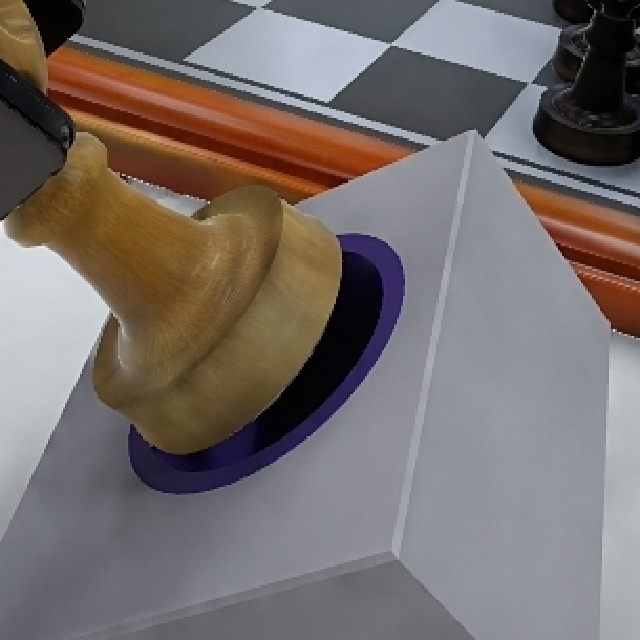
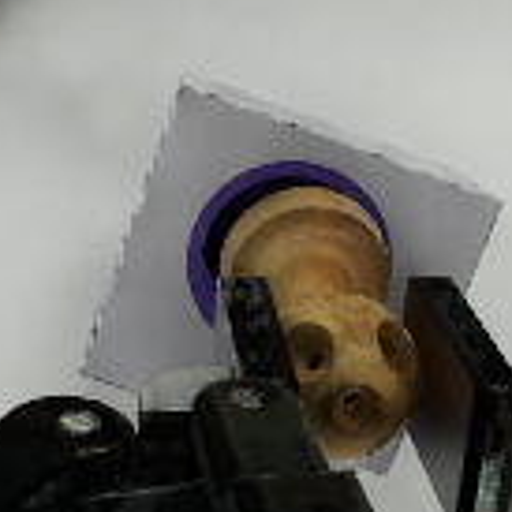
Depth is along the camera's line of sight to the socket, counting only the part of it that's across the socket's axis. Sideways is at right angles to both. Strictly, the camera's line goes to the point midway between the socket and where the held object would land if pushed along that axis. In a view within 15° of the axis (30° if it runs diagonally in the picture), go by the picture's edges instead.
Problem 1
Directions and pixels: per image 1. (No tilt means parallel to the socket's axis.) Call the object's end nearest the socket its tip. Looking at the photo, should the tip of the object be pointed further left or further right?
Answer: It should be pointed further left.

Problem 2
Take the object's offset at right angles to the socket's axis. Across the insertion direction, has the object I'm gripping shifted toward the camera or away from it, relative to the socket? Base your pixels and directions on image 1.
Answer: It has shifted toward the camera.

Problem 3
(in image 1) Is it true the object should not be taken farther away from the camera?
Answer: No
